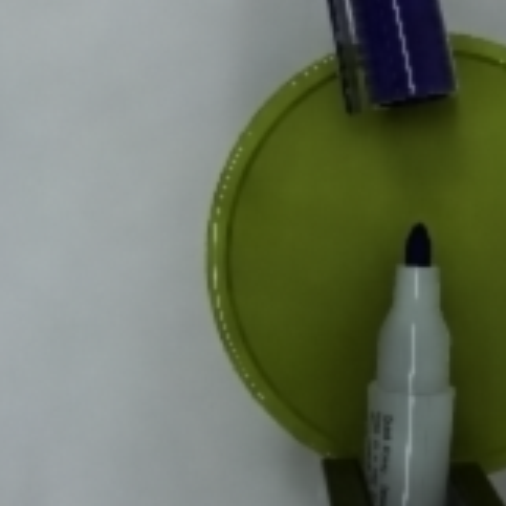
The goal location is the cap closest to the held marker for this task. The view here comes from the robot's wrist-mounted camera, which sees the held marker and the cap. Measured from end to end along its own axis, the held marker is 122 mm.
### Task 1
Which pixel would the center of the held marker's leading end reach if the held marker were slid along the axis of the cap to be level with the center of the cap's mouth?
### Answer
(397, 102)

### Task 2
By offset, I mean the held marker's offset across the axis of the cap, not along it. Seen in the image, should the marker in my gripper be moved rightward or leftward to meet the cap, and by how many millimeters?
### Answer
Rightward, 3.0 mm

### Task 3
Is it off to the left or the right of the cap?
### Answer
left

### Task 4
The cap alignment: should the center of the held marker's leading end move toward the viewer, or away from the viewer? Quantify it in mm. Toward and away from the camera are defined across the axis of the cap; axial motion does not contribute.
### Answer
Hard to tell from this view: somewhere between 16.0 mm toward and 7.0 mm away. I'd look again from closer, or from another side.

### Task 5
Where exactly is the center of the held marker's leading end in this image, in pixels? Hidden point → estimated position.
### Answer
(419, 222)

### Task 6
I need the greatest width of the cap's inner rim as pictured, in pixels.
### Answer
77 px

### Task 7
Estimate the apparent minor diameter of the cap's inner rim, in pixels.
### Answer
8 px

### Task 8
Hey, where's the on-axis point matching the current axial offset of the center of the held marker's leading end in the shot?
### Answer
(436, 219)

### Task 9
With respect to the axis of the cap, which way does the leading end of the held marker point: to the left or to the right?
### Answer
Right

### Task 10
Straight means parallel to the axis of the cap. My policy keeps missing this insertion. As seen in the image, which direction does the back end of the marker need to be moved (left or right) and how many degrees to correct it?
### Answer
Right, 11.9 degrees

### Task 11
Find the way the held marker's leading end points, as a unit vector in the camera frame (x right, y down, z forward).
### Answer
[0.02, -0.98, -0.21]

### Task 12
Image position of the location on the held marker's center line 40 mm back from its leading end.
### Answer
(407, 450)

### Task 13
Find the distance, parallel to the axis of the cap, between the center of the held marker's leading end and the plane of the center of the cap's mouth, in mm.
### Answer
20.9 mm

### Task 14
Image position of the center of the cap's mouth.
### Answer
(415, 100)
